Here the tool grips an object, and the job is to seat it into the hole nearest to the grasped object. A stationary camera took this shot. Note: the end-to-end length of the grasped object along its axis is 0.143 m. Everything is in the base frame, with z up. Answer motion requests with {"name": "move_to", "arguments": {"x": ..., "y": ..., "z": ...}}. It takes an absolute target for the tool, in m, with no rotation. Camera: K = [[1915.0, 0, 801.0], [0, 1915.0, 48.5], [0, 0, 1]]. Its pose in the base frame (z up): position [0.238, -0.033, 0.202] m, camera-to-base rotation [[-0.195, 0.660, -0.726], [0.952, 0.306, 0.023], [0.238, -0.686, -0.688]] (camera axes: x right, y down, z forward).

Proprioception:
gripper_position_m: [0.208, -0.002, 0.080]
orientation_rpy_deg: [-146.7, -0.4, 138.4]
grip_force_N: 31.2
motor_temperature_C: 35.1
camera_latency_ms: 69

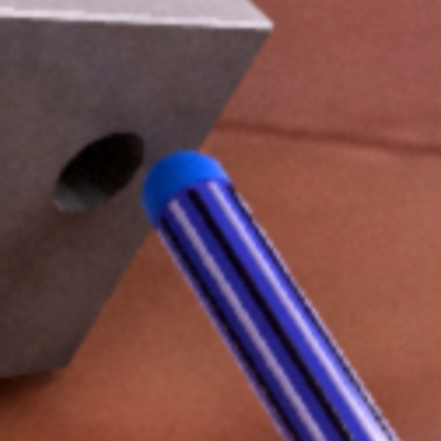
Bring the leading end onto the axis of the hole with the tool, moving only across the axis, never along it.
{"name": "move_to", "arguments": {"x": 0.212, "y": -0.004, "z": 0.080}}
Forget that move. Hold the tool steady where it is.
{"name": "move_to", "arguments": {"x": 0.208, "y": -0.002, "z": 0.080}}
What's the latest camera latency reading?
69 ms
